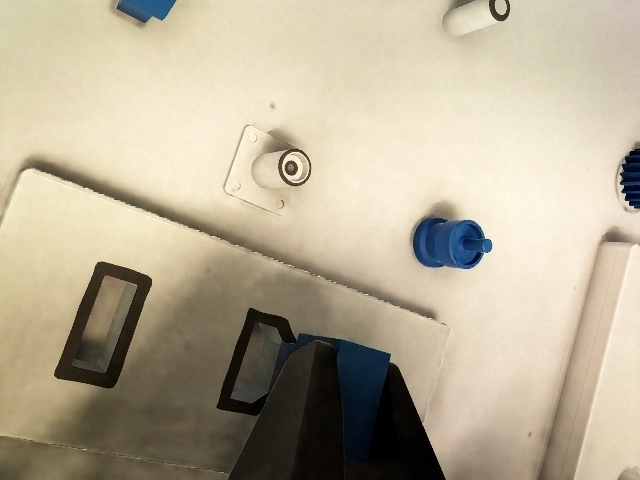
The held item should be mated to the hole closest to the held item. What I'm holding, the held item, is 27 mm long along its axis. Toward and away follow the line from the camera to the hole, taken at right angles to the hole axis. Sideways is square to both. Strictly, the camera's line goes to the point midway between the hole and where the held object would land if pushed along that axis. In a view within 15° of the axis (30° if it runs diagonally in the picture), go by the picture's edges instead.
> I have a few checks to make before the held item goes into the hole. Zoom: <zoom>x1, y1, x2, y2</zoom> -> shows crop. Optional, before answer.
<zoom>200, 270, 380, 450</zoom>
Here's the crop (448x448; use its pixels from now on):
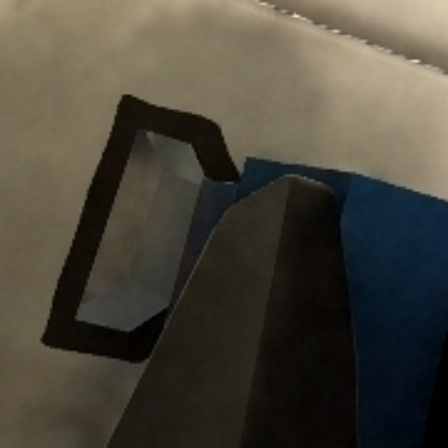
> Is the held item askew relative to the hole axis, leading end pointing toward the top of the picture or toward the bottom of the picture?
Down
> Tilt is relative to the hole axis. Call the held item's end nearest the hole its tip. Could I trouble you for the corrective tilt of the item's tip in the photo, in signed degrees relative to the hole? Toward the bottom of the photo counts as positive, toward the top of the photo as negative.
-5°
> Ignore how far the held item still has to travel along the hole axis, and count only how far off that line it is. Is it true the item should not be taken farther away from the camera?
Yes
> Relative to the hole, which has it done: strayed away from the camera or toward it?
away
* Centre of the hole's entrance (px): [152, 236]
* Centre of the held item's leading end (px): [216, 277]
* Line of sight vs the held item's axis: 29 degrees
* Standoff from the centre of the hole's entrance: 9 mm
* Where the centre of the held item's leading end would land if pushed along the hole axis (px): [172, 255]
